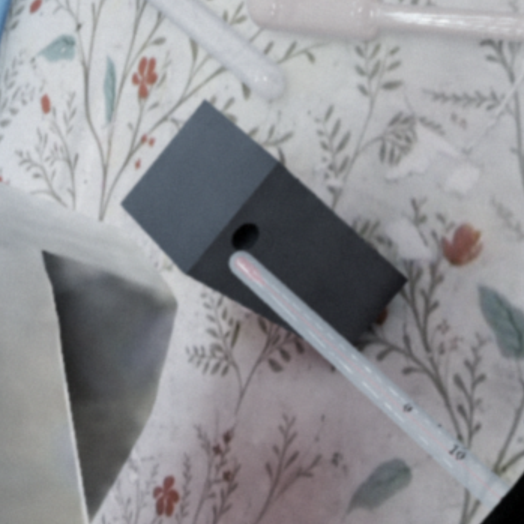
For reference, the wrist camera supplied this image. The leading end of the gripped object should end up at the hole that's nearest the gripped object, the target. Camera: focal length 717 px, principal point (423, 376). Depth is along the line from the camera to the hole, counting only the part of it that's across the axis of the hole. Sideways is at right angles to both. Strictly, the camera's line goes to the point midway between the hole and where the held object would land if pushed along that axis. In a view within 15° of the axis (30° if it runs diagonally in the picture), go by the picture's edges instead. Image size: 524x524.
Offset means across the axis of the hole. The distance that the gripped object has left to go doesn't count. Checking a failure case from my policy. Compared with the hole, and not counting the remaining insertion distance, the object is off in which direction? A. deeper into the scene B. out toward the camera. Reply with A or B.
B
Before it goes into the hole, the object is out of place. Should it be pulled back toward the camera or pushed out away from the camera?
Pushed out
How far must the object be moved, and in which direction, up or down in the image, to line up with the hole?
4.7 mm up
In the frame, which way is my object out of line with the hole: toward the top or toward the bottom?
bottom
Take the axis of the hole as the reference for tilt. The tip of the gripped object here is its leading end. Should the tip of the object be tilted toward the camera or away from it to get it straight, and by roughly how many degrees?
Away from the camera, 4°
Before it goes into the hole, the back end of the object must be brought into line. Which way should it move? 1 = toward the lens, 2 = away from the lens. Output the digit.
1
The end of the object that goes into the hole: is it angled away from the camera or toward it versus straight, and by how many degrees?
Toward the camera, 4°
